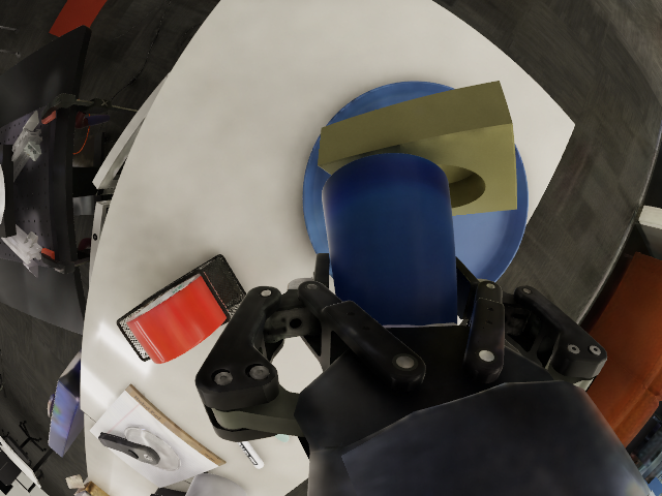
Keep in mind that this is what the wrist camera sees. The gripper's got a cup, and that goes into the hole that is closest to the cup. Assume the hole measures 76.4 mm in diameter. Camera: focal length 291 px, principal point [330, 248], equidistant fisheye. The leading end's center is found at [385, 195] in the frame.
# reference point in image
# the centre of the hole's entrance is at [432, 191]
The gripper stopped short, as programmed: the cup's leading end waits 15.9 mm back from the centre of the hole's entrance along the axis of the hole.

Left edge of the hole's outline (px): [378, 191]
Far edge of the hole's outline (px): [429, 210]
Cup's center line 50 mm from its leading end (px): [395, 276]
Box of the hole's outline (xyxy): [378, 164, 485, 210]
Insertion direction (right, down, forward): [0.07, -0.97, 0.22]
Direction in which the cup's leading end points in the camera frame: [-0.02, -0.92, 0.40]
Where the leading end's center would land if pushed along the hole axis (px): [385, 171]
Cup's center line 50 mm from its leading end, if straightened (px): [383, 280]

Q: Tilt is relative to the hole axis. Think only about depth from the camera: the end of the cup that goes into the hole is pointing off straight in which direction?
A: Away from the camera

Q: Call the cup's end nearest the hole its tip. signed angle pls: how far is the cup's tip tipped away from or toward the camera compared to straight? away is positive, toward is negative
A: +10°

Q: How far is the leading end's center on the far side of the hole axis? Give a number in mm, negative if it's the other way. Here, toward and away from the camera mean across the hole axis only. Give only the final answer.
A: -30.4

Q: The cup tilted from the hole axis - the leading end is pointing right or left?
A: Left

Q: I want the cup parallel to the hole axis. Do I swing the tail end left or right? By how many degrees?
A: Left, 8°
